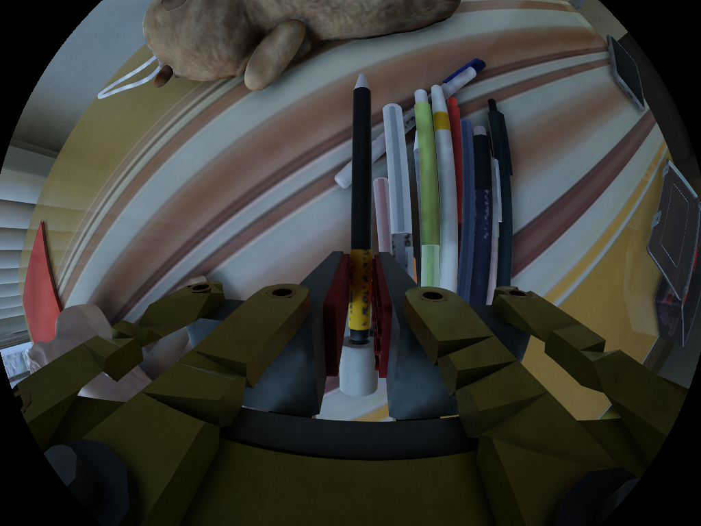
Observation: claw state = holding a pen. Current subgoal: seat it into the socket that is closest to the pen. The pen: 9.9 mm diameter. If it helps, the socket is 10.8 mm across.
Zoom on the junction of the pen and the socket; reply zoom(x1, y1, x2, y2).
zoom(300, 240, 430, 370)
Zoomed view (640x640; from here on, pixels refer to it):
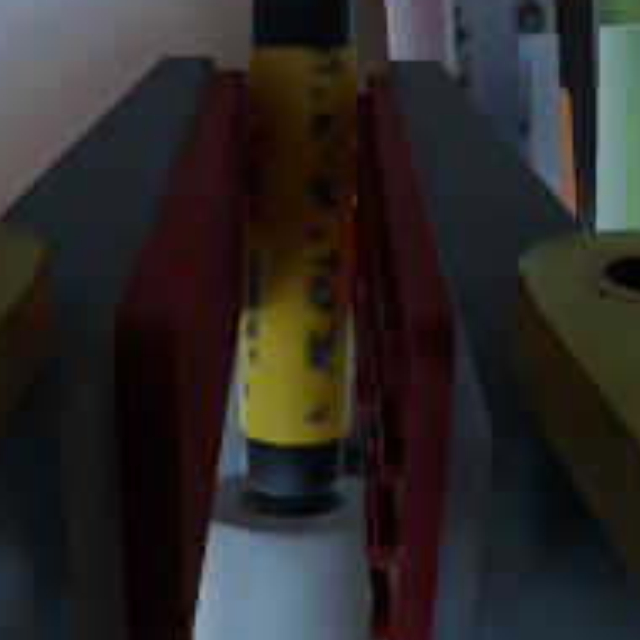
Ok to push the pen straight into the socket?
Not yet. Move the pen 9 mm away from the camera. Then slide it straight in.
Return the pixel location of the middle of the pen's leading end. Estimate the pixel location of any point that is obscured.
(293,484)
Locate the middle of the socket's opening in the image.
(290,499)
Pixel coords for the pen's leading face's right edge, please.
(341,484)
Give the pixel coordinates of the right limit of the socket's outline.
(344,499)
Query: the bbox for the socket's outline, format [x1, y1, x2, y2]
[236, 482, 344, 517]
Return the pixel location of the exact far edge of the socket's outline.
(290,482)
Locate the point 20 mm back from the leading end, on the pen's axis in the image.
(297,274)
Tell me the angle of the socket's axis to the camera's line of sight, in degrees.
70.4
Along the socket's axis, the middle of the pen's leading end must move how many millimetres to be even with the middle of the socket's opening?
5 mm
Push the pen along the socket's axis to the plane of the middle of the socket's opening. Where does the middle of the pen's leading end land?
(292,530)
